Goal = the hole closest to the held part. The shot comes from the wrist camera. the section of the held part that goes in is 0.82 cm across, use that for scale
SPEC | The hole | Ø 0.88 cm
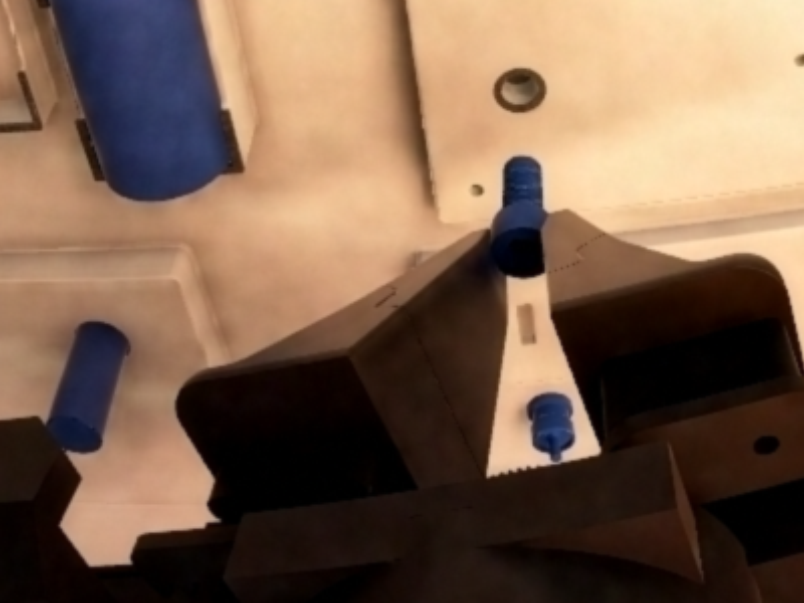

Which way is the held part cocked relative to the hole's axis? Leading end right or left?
Right

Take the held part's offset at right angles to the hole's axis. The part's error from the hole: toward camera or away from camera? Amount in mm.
Toward camera, 2.5 mm.

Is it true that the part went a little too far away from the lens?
No

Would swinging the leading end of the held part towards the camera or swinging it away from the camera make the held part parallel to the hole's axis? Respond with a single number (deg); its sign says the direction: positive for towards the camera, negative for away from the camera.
2.8

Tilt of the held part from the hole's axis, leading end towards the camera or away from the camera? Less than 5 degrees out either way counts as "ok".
ok

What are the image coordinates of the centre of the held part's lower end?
(522, 169)

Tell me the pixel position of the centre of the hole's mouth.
(519, 90)

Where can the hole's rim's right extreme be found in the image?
(538, 88)

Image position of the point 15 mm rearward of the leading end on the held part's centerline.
(522, 212)

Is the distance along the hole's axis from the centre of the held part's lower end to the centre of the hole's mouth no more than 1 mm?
No

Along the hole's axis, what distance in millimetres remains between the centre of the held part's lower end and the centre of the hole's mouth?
34.4 mm

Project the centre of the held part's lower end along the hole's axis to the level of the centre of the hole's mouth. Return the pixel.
(512, 82)

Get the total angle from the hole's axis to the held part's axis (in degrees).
4.5
